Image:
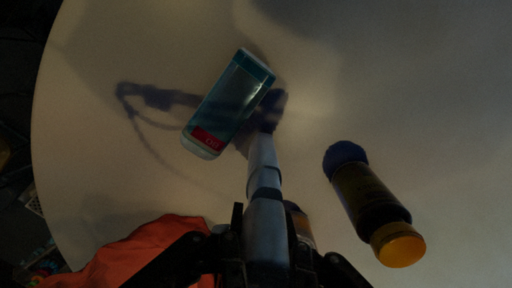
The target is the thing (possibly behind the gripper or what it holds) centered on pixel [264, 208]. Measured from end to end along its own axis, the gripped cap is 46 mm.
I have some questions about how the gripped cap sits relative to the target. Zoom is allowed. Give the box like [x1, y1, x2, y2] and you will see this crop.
[200, 148, 340, 288]
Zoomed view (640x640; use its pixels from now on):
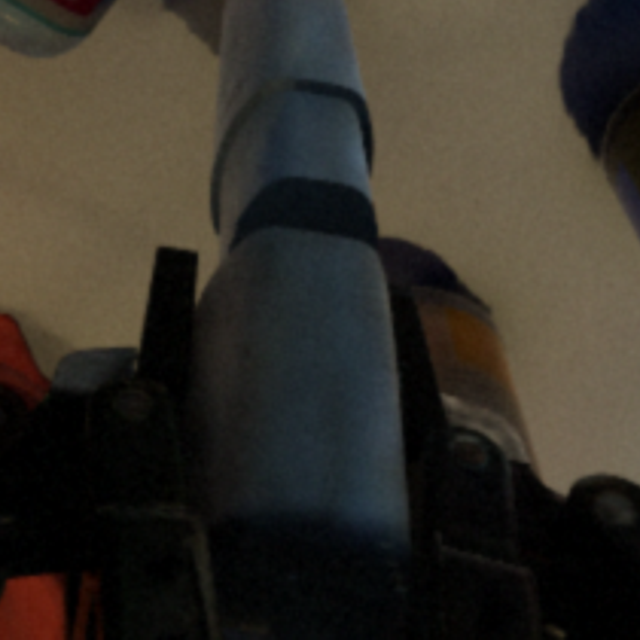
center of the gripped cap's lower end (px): (286, 333)
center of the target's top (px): (296, 276)
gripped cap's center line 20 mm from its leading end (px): (284, 446)
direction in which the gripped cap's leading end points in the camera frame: [0.04, -0.50, 0.86]
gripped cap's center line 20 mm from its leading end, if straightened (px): (290, 438)
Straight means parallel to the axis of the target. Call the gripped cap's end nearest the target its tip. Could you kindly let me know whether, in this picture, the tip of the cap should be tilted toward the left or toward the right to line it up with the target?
The tip should be tilted toward the left.
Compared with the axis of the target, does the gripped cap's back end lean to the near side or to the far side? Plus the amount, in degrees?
5° to the far side
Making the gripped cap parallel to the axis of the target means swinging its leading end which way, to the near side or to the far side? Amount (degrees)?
5° to the far side
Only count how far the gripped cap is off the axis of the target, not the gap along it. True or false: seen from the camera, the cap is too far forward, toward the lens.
False
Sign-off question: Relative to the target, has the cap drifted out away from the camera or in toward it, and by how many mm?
Out away from the camera, 1.5 mm
